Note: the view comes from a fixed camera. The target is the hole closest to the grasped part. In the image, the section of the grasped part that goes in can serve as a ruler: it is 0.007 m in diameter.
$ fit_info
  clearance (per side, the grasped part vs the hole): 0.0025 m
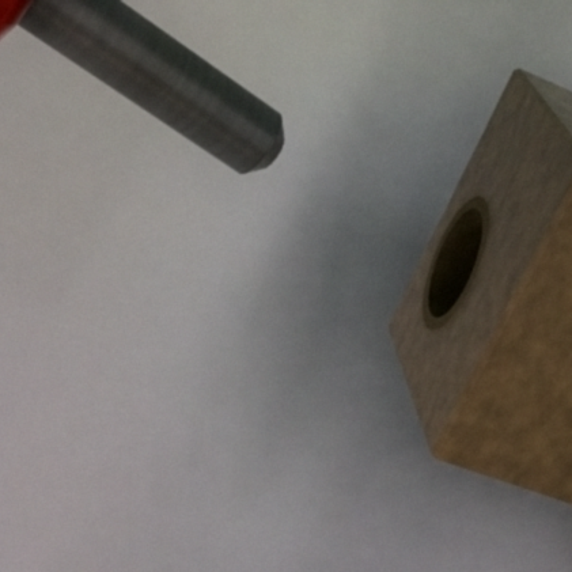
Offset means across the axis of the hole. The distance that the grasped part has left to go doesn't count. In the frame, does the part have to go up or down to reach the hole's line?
It has to go down in the frame.
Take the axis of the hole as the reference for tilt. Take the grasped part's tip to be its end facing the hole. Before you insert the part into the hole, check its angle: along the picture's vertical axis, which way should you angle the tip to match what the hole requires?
Up
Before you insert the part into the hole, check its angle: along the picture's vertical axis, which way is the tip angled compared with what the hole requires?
Down
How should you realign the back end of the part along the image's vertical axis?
Tilt it down
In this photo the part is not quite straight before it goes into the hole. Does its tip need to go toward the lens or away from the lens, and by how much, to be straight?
Toward the lens, 9°
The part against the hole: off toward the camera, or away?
toward the camera
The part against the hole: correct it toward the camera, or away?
away
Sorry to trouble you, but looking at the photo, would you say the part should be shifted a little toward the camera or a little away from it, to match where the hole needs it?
away
